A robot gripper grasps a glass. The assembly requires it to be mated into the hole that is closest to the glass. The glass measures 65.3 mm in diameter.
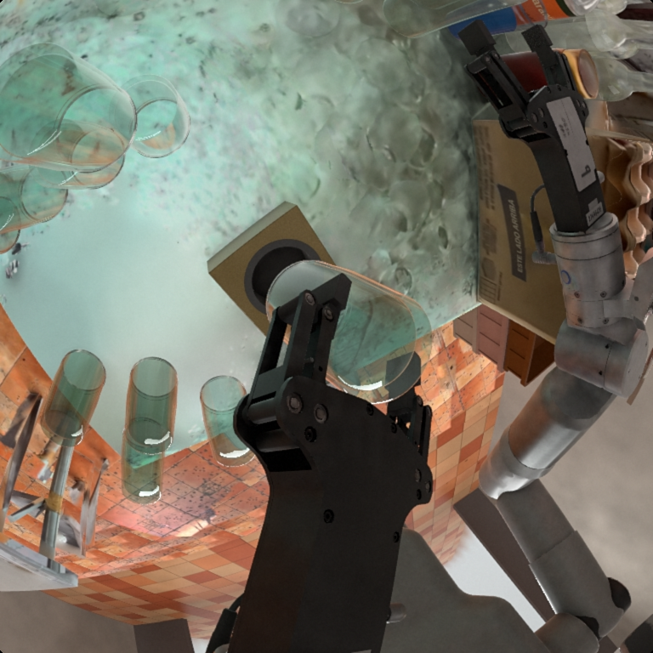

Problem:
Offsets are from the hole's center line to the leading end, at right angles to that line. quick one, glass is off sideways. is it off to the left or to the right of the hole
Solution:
to the left
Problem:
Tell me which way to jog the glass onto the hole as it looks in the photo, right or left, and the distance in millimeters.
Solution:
Right, 8 millimeters
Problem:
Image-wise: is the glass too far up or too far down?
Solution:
Too far up
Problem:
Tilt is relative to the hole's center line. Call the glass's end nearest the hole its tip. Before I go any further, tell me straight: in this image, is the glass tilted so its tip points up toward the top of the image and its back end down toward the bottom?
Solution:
No
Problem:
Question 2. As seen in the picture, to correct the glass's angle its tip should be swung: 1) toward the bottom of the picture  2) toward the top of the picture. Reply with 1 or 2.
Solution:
2
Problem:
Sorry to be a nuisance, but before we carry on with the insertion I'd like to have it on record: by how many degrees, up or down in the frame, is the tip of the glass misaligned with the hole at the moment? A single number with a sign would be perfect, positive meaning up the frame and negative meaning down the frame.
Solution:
-11°
